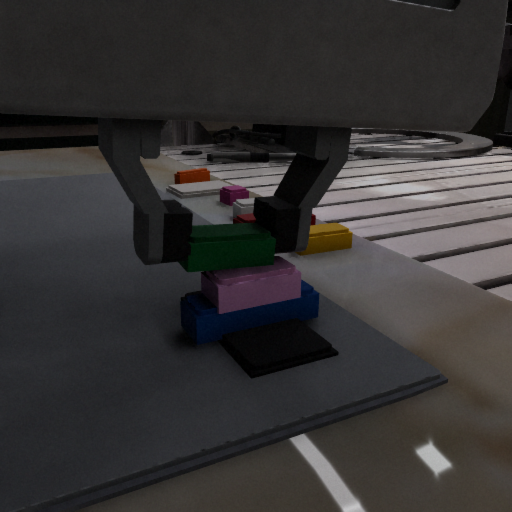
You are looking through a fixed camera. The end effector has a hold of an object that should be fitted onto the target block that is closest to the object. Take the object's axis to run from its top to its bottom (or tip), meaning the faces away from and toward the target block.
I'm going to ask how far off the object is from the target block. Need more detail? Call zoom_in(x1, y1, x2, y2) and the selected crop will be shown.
zoom_in(100, 150, 310, 360)
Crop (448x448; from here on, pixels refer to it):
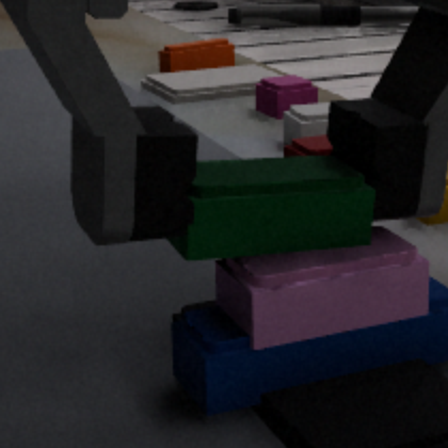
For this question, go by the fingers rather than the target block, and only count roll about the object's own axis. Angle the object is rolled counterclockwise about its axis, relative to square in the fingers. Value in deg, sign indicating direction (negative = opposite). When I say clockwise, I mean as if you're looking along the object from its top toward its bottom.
-2
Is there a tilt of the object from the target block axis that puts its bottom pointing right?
No
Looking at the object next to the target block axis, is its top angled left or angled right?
Right
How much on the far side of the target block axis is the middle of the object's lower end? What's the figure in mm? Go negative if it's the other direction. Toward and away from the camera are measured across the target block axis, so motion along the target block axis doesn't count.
2.5
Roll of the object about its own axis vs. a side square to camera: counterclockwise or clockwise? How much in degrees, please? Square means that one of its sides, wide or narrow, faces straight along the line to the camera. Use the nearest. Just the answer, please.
Counterclockwise, 23 deg
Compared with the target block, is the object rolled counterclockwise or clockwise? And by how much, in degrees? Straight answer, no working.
Clockwise, 2 deg
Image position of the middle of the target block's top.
(322, 249)
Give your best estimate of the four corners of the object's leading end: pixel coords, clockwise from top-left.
(156, 227), (330, 215), (370, 245), (186, 261)
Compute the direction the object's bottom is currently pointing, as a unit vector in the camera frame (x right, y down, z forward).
[-0.08, 0.94, 0.32]
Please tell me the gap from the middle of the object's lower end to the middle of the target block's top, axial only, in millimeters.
1.4 mm
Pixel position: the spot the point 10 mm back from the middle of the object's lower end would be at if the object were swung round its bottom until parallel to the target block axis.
(263, 178)
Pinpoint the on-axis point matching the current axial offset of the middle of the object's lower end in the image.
(322, 241)
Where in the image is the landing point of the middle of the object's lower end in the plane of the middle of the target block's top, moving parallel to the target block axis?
(263, 244)
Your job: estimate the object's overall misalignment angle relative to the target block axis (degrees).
4 deg
